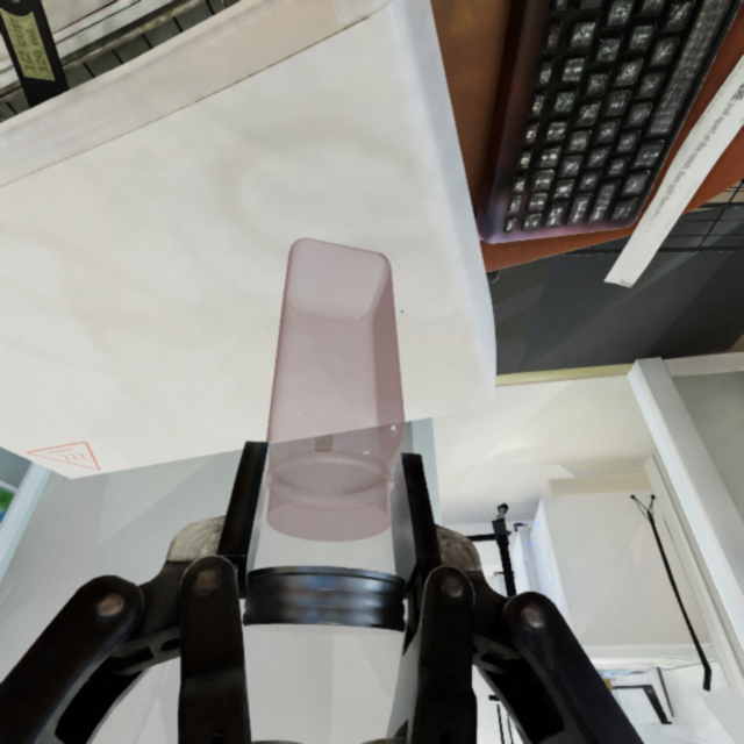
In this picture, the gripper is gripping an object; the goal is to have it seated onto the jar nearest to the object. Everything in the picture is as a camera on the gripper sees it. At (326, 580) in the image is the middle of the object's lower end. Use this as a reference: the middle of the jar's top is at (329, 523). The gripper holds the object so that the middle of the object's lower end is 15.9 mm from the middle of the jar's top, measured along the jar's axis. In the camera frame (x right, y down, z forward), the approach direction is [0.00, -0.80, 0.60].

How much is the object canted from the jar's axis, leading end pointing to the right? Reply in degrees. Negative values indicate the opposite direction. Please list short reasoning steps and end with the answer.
Leading end at (326, 580)
10 mm back along its center line: (323, 621)
If it were straight, that would be at (323, 621)
The difference has a component of 0.7 px to the left
At about 3.83 px/mm, that's 0.7 / 3.83 = 0.2 mm
Its tail end leans asin(0.2 / 10) = 1° that way, so its leading end points to the right
So: 1

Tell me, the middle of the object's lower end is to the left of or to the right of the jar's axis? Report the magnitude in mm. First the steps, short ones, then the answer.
Leading end at (326, 580), jar at (329, 523)
Gap along the axis ≈ 15.9 mm
Pushed straight on, it lands at (330, 522)
Its miss has a component of 0.2 px to the right
Scale that way ≈ 3.38 px/mm
Offset = 0.2 / 3.38 = 0.1 mm
So: 0.1 mm right

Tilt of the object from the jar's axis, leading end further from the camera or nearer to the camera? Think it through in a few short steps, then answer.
Leading end at (326, 580)
10 mm back along its center line: (323, 621)
If it were straight, that would be at (323, 621)
The difference has a component of 0.4 px further from the camera
At about 0.58 px/mm, that's 0.4 / 0.58 = 0.7 mm
Its tail end leans asin(0.7 / 10) = 4° that way, so its leading end points nearer to the camera
So: Nearer
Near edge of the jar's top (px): (331, 499)
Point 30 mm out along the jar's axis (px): (322, 640)
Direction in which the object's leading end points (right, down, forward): [0.03, -0.84, 0.55]
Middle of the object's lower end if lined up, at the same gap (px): (326, 580)
